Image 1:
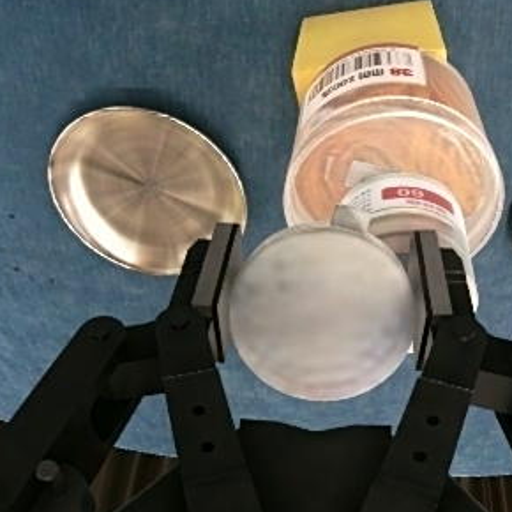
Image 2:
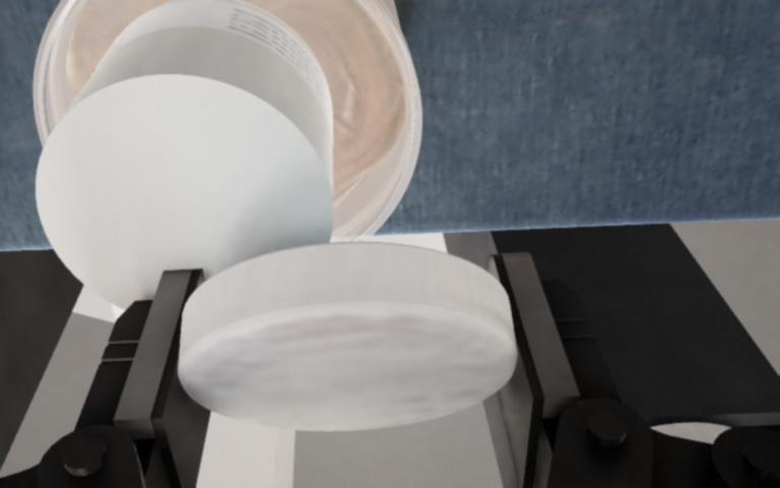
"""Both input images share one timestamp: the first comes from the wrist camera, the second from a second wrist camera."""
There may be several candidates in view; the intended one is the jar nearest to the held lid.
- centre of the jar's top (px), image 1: (403, 307)
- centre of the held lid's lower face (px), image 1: (323, 307)
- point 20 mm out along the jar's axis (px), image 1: (406, 356)
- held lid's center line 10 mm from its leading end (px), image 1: (322, 320)
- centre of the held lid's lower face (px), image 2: (348, 321)
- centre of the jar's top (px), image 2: (188, 213)
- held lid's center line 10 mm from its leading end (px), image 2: (350, 380)
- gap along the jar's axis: 14.0 mm
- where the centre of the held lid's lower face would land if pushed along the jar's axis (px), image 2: (346, 272)
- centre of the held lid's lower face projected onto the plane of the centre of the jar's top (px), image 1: (325, 274)
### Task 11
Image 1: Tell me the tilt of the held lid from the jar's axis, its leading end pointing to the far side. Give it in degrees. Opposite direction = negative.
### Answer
27
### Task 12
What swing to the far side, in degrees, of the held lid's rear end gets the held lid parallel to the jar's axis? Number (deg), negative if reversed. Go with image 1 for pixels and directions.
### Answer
27
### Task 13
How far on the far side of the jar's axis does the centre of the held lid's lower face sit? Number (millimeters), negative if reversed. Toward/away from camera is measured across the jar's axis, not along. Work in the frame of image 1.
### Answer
-15.3
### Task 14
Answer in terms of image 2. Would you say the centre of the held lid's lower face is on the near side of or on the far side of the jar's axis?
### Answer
far side
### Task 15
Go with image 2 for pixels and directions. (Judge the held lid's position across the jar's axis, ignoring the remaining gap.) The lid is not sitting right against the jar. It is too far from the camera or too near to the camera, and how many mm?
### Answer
Too far from the camera, by 8.2 mm.
